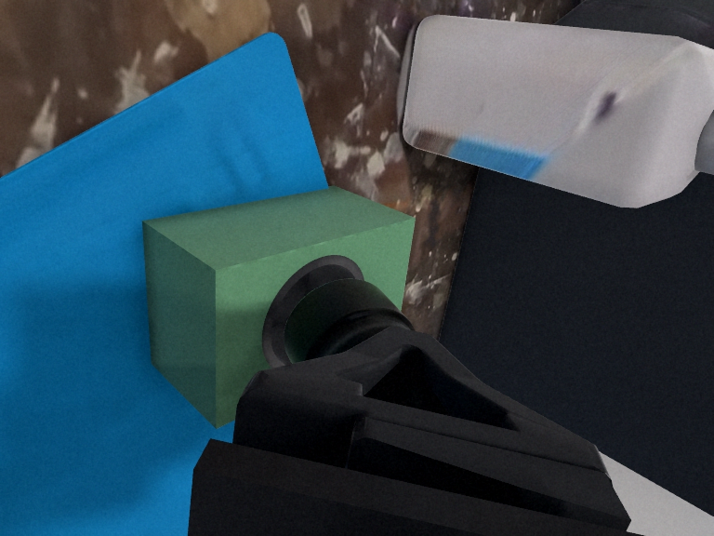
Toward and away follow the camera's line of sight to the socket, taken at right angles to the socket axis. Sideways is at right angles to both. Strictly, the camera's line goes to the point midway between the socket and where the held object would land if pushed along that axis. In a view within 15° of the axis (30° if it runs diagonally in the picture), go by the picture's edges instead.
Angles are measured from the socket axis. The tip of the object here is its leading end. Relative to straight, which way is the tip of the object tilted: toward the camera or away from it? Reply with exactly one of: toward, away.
away

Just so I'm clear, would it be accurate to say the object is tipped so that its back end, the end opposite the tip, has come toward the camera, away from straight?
Yes

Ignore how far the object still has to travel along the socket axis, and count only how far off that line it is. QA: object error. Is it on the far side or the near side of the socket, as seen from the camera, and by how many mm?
Near side, 3.7 mm

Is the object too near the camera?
Yes

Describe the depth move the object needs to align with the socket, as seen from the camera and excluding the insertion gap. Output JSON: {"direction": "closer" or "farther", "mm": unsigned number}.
{"direction": "farther", "mm": 3.7}

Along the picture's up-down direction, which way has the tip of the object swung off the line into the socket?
Upward

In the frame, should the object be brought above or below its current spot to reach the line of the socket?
Below
